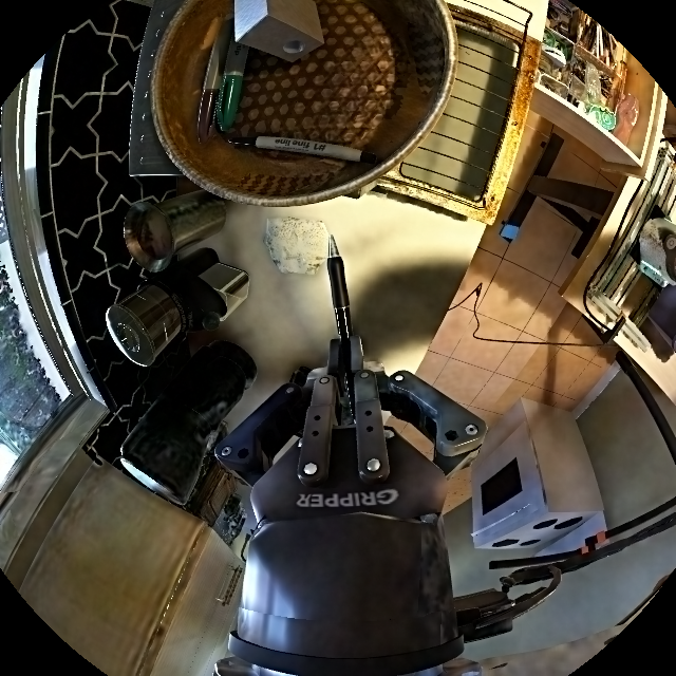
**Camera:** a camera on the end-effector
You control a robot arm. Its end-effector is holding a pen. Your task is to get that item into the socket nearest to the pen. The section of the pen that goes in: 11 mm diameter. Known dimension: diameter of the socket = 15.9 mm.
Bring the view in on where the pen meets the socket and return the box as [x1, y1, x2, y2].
[160, 0, 490, 330]
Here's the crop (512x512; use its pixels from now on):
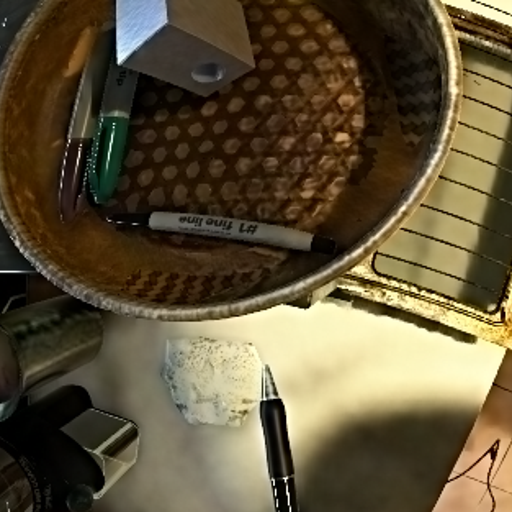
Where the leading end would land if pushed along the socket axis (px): (219, 75)
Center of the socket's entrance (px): (208, 73)
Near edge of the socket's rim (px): (207, 63)
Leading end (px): (265, 365)
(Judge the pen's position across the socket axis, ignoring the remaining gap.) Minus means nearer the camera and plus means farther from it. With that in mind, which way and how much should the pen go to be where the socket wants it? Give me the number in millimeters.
-3.4 mm
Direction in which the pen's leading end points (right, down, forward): [-0.15, -0.95, -0.26]
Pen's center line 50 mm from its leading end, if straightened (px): (282, 479)
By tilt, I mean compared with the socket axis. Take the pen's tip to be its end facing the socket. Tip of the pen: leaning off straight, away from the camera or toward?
Away
